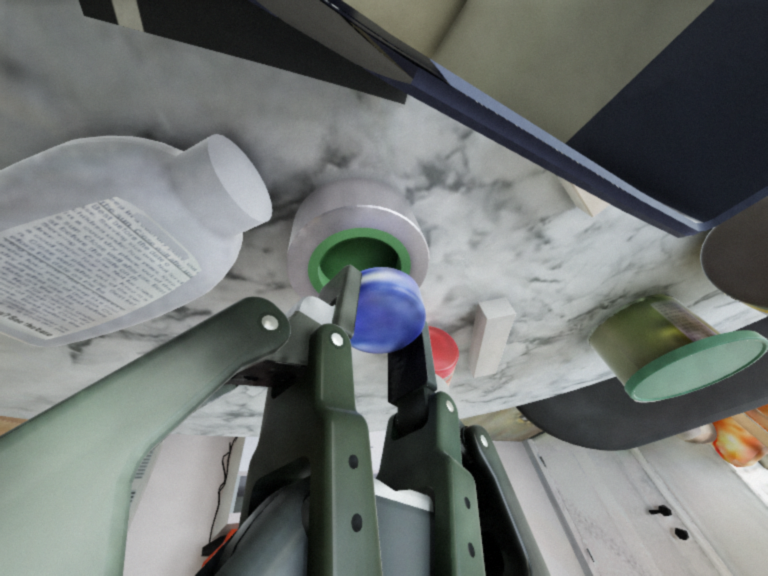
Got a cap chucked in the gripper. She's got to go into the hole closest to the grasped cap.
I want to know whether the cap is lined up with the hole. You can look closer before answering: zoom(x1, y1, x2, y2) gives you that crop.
zoom(250, 160, 470, 380)
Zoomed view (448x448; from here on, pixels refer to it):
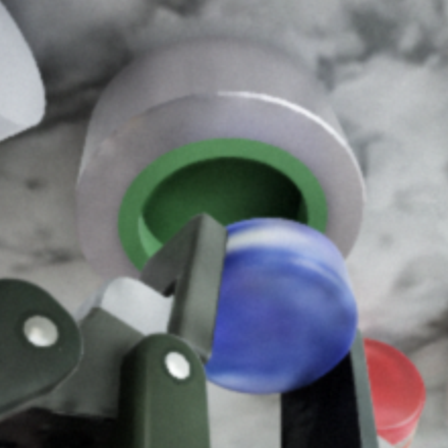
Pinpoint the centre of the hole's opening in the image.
[225, 228]
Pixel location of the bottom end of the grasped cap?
[264, 288]
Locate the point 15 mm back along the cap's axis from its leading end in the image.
[268, 332]
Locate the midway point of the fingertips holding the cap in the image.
[257, 295]
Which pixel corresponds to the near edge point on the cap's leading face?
[255, 215]
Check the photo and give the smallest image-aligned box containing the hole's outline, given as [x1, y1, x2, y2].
[139, 157, 308, 286]
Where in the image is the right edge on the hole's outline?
[308, 215]
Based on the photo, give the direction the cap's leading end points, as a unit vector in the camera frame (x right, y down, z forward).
[-0.06, -0.56, 0.83]
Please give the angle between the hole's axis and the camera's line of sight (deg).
40°
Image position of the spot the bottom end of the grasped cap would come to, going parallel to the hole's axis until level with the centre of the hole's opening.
[254, 234]
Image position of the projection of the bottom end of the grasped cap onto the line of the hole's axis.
[232, 283]
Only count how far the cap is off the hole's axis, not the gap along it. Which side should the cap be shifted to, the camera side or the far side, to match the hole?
The camera side, 3 mm.
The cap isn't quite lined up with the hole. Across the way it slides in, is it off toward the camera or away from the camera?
away
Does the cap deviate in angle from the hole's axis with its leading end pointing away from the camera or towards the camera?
away
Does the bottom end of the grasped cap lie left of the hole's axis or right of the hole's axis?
right
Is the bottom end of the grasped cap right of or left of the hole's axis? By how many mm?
right, 7 mm
